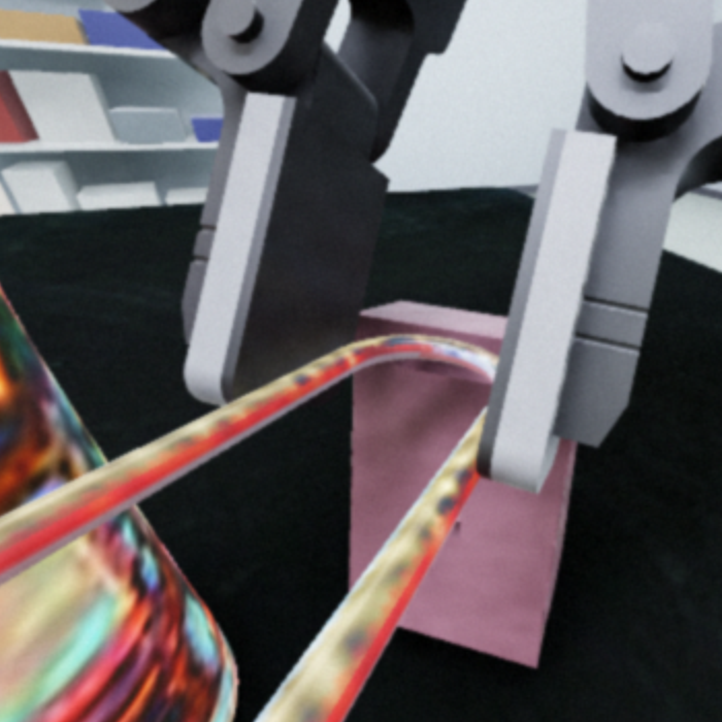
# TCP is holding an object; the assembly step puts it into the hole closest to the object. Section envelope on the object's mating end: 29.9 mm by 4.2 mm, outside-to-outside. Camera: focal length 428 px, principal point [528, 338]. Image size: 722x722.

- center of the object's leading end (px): [459, 348]
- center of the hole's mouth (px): [465, 366]
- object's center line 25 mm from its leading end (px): [389, 412]
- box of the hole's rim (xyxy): [391, 339, 545, 394]
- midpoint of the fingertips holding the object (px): [401, 382]
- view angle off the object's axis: 29 degrees
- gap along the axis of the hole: 5.0 mm
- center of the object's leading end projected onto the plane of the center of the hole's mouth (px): [468, 342]
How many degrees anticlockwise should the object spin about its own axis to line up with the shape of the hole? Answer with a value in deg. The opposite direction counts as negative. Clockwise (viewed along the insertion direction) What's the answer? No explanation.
4
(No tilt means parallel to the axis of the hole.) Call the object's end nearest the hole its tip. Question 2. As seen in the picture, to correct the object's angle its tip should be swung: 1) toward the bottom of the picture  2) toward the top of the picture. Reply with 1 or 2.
1
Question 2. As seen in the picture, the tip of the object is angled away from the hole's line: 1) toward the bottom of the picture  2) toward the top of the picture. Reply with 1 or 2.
2
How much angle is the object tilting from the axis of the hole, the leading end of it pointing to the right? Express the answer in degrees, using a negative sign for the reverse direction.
0
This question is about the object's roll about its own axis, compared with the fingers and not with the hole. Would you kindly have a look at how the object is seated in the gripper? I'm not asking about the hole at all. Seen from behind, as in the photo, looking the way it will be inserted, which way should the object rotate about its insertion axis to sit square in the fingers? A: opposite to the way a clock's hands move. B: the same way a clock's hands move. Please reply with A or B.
A
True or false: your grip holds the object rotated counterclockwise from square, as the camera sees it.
False
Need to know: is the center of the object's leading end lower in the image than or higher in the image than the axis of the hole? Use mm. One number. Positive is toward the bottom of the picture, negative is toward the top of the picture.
-4.8
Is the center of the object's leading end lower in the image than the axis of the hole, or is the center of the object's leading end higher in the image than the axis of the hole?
higher
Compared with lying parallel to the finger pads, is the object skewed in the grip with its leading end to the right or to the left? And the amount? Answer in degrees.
left, 2 degrees
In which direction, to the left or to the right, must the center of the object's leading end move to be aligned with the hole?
left
